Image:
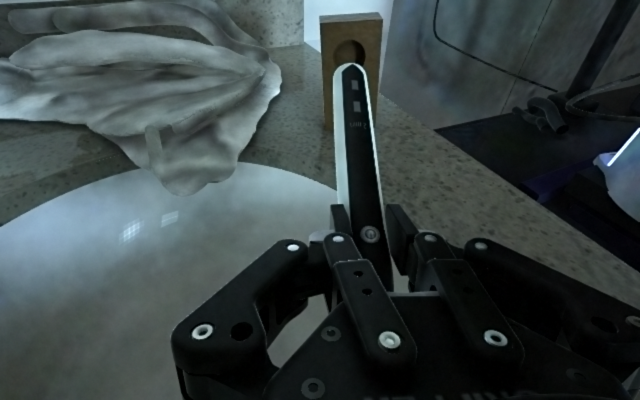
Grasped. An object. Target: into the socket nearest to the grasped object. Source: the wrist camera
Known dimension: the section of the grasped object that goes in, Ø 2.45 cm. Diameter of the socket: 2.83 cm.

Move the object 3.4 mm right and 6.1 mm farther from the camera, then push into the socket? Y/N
No. Swing the object's rear end 6 degrees right and 20 degrees closer to the camera, pivoting on its leading end. Then make that move, and guide it straight in.
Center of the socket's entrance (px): (349, 57)
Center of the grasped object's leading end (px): (349, 75)
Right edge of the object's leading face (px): (365, 71)
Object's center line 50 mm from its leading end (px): (354, 131)
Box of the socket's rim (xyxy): [332, 39, 365, 74]
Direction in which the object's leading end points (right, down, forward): [-0.03, -0.89, 0.46]
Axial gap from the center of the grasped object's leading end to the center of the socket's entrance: 52.2 mm
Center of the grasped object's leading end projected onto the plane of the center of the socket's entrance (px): (343, 52)
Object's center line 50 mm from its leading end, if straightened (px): (357, 107)
